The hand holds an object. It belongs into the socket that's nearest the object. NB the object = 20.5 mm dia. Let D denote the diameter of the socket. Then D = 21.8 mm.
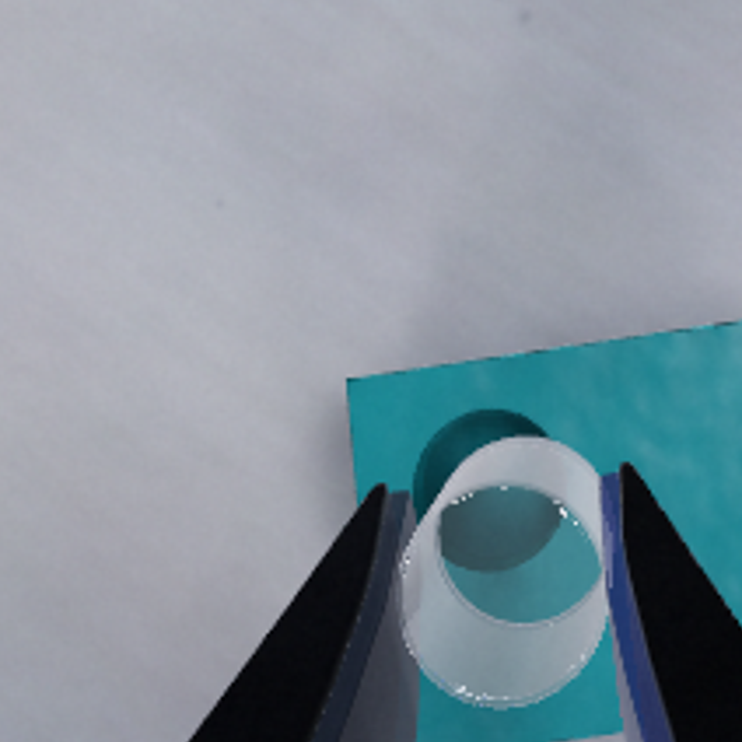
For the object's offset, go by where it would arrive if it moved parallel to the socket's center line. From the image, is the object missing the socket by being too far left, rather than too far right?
No
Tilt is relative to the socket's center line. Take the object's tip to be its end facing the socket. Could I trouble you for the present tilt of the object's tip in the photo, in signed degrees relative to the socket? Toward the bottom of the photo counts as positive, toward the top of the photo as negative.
-3°
